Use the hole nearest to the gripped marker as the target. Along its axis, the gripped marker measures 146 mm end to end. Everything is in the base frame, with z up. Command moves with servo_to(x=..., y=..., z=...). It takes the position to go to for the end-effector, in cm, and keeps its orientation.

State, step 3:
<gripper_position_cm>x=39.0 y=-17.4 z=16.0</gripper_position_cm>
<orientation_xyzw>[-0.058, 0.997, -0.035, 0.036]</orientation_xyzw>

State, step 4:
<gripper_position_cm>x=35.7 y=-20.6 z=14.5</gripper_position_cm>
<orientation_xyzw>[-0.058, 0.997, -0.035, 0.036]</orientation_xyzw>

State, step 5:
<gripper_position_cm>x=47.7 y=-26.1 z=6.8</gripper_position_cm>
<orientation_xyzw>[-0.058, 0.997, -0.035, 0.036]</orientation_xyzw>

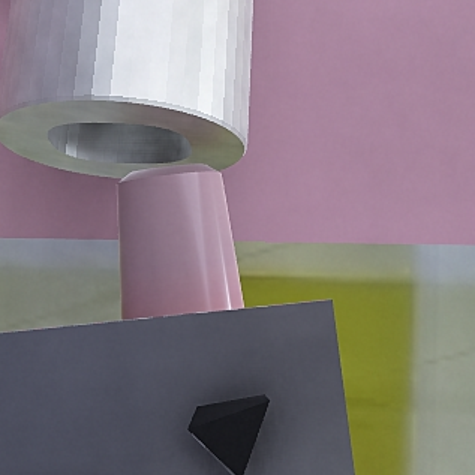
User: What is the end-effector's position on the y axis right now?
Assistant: -26.1
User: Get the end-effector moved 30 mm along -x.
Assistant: servo_to(x=44.7, y=-26.1, z=6.8)
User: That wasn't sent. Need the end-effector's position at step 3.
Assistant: x=39.0 y=-17.4 z=16.0
